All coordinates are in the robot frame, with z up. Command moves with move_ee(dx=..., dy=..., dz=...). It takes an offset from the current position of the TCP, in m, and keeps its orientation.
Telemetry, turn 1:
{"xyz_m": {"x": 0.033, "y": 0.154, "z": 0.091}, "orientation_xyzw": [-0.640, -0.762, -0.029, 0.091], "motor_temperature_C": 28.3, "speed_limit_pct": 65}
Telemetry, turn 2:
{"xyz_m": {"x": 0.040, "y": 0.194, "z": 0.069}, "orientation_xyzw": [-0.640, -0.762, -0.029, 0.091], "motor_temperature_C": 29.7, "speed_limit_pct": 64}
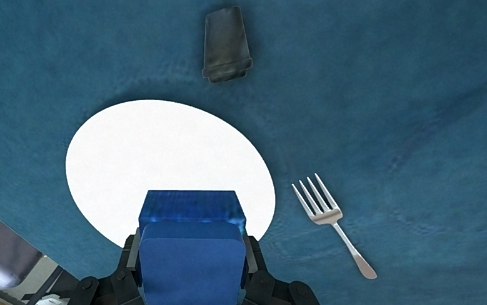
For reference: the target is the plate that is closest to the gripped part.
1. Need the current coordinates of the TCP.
{"x": 0.040, "y": 0.194, "z": 0.069}
